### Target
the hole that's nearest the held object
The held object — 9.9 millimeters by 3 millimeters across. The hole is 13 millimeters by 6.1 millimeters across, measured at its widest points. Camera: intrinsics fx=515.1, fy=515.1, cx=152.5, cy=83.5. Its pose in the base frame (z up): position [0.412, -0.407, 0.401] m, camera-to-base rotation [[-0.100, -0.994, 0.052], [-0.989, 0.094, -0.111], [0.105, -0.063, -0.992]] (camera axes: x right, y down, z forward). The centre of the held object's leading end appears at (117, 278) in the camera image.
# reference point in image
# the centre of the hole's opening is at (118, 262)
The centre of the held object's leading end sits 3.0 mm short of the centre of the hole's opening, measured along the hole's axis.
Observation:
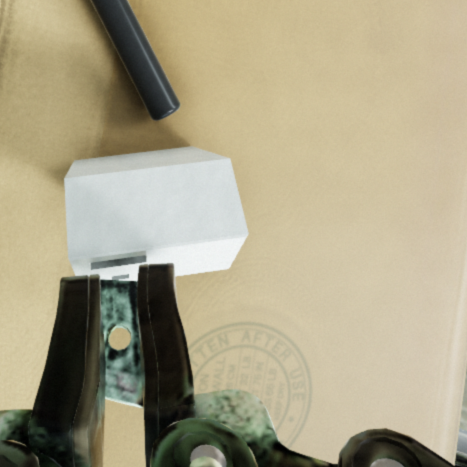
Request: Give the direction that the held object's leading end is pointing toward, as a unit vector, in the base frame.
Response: [0.81, -0.06, -0.58]

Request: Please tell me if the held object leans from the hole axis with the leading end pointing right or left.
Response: Right

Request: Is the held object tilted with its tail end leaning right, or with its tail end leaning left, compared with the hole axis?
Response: Left

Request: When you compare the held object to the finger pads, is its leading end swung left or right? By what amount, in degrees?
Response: 0°

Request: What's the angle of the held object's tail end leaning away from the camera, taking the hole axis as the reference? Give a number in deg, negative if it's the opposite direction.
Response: -5

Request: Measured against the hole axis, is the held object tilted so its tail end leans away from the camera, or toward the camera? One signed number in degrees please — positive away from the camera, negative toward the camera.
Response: -5

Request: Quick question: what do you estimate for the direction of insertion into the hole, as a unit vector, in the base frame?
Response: [0.86, 0.00, -0.51]
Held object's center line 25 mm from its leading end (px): (122, 407)
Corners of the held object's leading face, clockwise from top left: (95, 278), (139, 274), (139, 279), (96, 282)
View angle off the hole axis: 75°
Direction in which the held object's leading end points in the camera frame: [-0.08, -0.78, 0.62]
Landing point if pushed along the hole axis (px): (116, 265)
